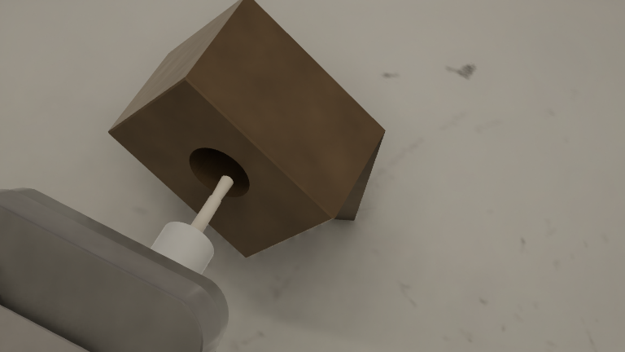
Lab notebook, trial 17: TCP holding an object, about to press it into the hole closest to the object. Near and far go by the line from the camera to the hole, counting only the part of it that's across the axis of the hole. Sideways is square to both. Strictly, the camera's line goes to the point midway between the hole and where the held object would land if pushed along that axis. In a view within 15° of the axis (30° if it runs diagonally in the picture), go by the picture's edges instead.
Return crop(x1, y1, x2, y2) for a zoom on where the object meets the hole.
crop(120, 130, 320, 330)
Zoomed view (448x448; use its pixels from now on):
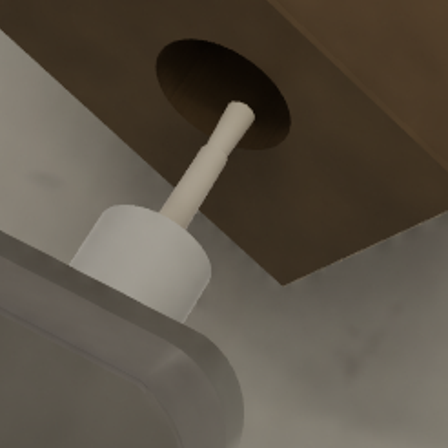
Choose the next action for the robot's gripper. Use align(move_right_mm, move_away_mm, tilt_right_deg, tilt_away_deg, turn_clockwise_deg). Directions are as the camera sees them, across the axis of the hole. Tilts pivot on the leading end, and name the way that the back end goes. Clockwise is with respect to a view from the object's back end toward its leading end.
align(-3.1, 3.9, -1, 0, 0)
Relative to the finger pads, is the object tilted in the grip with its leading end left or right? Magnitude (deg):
0.0°
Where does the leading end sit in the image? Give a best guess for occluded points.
(244, 106)
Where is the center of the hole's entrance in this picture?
(222, 95)
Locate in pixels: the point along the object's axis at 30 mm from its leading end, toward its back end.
(135, 280)
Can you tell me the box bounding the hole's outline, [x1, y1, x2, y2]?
[156, 39, 290, 149]
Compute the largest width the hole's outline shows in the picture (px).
152 px
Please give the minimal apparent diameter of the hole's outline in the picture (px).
85 px
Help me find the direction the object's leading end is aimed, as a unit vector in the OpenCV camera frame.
[0.40, -0.70, 0.59]
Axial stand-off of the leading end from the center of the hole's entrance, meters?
0.002 m
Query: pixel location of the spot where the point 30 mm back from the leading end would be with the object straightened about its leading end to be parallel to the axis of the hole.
(131, 277)
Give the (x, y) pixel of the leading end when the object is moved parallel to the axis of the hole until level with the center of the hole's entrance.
(252, 94)
